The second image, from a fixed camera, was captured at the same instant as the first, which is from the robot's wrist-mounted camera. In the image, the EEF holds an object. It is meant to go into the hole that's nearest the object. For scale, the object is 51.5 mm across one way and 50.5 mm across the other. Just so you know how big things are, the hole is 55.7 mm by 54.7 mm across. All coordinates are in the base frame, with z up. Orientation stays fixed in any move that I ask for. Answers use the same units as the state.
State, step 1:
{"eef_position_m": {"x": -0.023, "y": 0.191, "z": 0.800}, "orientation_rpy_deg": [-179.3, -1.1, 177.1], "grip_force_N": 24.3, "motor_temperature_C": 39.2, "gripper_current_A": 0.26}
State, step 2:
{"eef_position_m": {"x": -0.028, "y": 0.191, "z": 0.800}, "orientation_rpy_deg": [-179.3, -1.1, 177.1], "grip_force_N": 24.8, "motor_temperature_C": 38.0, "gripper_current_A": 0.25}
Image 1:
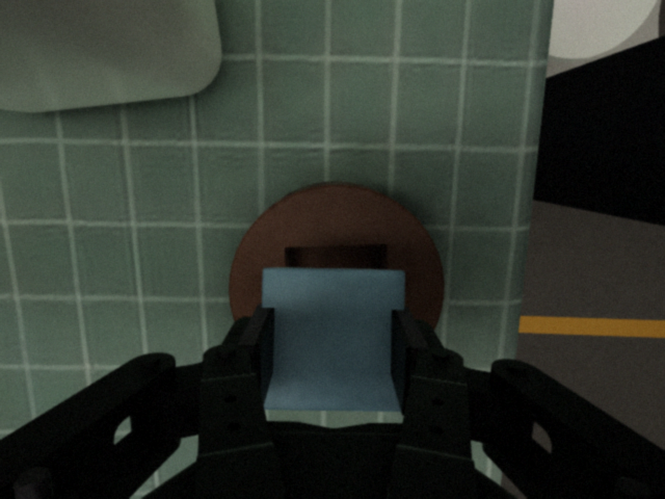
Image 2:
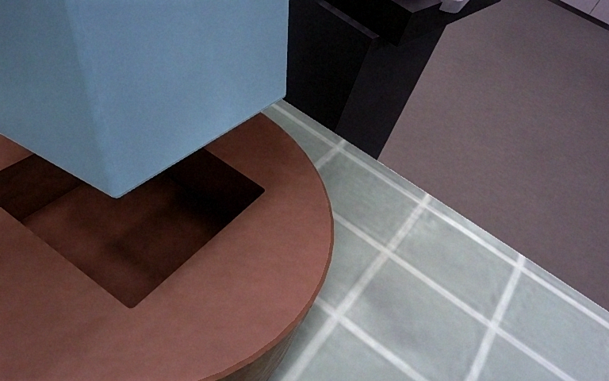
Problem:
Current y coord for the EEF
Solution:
0.191
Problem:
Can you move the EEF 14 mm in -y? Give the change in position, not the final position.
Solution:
{"x": 0.000, "y": -0.014, "z": 0.000}
